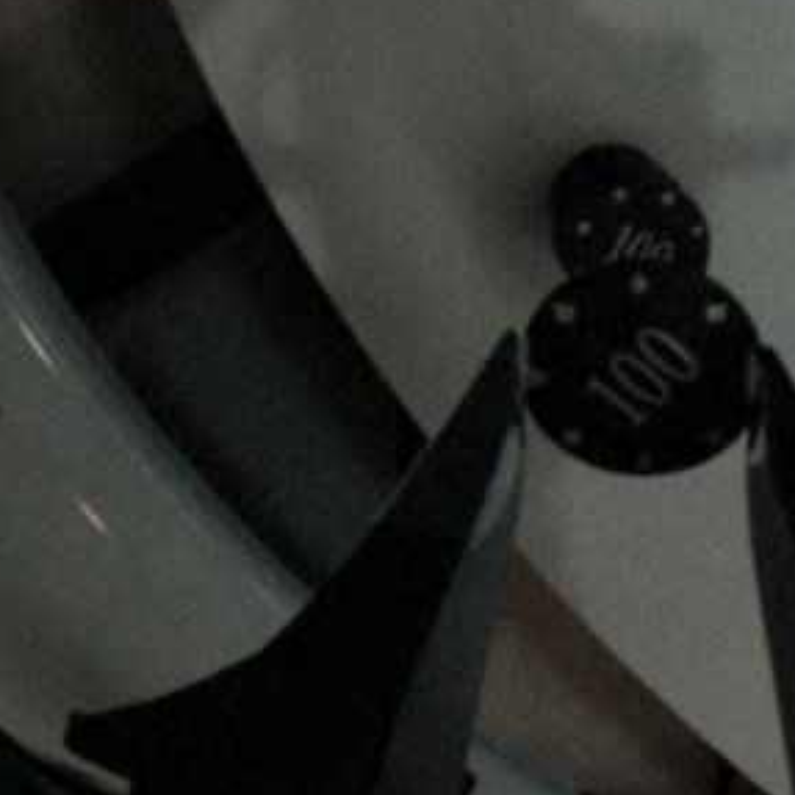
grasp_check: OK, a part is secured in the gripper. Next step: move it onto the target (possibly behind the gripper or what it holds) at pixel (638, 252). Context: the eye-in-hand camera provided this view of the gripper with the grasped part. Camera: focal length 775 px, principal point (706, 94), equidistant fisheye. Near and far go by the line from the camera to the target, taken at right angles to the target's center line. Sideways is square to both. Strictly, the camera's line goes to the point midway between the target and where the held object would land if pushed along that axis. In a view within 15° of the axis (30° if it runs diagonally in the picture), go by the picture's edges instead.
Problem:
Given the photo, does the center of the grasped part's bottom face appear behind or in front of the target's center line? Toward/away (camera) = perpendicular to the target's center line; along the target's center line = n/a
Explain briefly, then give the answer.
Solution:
Leading end at (641, 369), target at (638, 252)
Gap along the axis ≈ 76.3 mm
Pushed straight on, it lands at (574, 209)
Its miss has a component of 66.5 px toward the viewer
Scale that way ≈ 3.64 px/mm
Offset = 66.5 / 3.64 = 18.3 mm
=> In front
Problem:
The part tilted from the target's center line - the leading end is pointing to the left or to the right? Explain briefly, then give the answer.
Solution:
Leading end at (641, 369)
10 mm back along its center line: (640, 402)
If it were straight, that would be at (656, 403)
The difference has a component of 13.4 px to the left
At about 6.77 px/mm, that's 13.4 / 6.77 = 2.0 mm
Its tail end leans asin(2.0 / 10) = 12° that way, so its leading end points to the right
=> Right
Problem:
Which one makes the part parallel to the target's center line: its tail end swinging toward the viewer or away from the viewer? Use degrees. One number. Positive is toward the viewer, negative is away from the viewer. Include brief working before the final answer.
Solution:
Leading end at (641, 369)
10 mm back along its center line: (640, 402)
If it were straight, that would be at (656, 403)
The difference has a component of 7.3 px toward the viewer
At about 5.43 px/mm, that's 7.3 / 5.43 = 1.3 mm
Its tail end leans asin(1.3 / 10) = 7° that way, so its leading end points away from the viewer
=> -7
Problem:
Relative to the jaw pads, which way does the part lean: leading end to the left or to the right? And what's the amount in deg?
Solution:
Hard to tell from this view: probably between 5° left and 29° right. I'd look again from closer, or from another side.
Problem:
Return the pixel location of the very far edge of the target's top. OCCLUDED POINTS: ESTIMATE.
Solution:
(667, 310)
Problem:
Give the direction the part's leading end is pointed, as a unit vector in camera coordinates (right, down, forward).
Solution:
[-0.06, -0.15, 0.99]
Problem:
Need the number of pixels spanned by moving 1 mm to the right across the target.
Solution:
3.9
